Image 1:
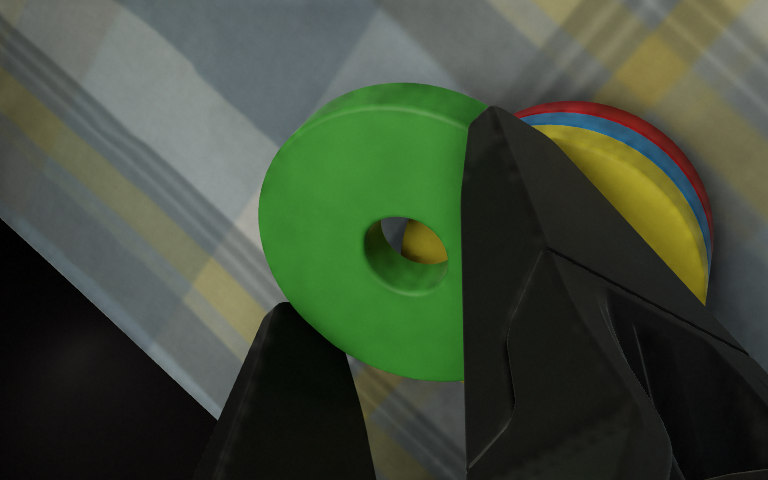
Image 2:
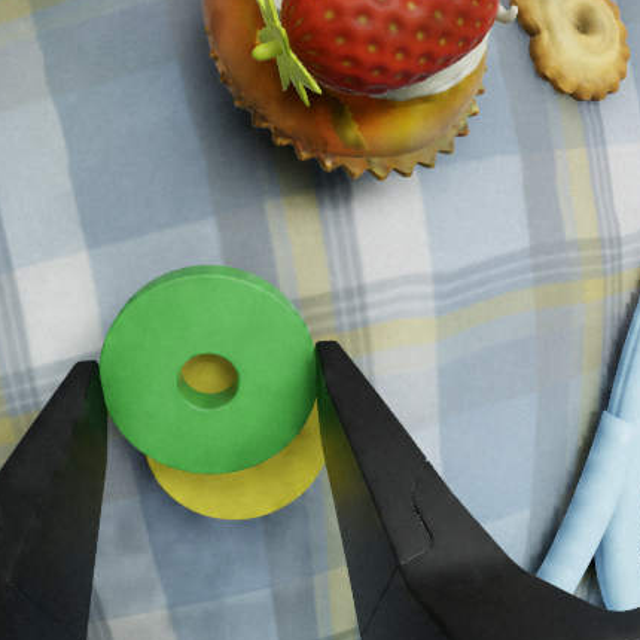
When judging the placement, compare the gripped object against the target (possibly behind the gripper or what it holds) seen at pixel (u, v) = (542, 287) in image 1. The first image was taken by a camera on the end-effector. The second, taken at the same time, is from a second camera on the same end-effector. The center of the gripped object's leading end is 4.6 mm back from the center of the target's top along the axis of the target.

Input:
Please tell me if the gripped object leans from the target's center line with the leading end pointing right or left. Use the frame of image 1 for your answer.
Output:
left
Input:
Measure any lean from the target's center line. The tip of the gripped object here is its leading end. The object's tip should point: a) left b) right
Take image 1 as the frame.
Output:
b
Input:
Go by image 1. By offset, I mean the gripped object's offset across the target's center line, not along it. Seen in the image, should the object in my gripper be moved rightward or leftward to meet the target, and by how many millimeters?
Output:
Rightward, 16.8 mm
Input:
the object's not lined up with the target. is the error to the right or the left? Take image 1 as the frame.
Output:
to the left
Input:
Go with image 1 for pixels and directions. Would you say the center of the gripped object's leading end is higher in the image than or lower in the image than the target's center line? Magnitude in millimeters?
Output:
higher, 8.5 mm
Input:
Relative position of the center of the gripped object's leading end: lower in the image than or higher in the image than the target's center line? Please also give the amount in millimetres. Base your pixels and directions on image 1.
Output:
higher, 8.5 mm
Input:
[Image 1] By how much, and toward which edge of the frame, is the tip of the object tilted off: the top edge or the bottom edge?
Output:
11° toward the top edge
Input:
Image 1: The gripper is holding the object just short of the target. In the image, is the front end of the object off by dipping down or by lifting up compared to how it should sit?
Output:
up
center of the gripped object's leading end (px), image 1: x=421, y=227
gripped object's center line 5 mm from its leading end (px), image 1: x=410, y=245
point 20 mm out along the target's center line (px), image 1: x=506, y=351
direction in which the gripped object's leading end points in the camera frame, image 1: [0.34, -0.52, 0.79]
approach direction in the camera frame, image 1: [0.37, -0.35, 0.86]
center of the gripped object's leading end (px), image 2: x=209, y=366
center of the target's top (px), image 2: x=239, y=436
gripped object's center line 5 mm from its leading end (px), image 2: x=208, y=376
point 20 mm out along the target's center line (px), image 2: x=250, y=473
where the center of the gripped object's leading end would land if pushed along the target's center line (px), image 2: x=208, y=361
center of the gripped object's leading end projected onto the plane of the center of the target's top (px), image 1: x=432, y=216
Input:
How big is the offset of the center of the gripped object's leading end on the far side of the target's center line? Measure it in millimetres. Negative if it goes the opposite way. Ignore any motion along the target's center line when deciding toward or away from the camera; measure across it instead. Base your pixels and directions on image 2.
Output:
-18.7
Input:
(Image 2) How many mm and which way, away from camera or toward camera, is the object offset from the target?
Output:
18.7 mm toward the camera.
